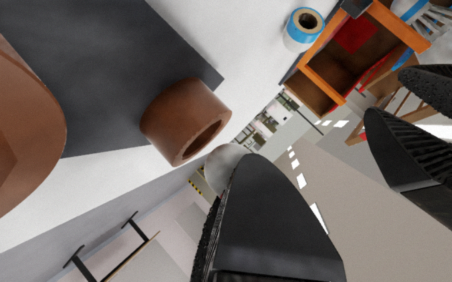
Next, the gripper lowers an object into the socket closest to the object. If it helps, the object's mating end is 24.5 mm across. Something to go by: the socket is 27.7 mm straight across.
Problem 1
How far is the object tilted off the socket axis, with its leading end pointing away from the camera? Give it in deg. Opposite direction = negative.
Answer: 9

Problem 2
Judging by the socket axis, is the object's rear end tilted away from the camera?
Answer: No

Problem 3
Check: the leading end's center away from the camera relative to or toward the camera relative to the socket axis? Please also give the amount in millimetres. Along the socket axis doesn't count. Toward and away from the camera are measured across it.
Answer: Hard to tell from this view: probably between 7.0 mm toward and 5.0 mm away. A closer look or another angle would help.

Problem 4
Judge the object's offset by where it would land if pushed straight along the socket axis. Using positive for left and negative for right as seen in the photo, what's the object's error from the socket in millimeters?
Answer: +0.8 mm

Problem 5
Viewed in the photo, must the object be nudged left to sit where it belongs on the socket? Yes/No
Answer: No

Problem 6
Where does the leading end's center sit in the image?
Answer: (212, 151)

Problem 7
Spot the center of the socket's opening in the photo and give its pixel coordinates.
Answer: (203, 139)

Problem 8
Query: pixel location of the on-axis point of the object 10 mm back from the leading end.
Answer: (226, 164)

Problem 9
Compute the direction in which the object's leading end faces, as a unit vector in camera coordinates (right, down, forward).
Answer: [-0.70, -0.67, 0.27]

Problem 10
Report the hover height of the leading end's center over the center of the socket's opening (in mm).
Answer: 7.7 mm

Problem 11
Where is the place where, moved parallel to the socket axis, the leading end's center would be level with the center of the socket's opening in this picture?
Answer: (202, 140)

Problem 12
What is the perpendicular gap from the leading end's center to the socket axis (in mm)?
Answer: 0.8 mm
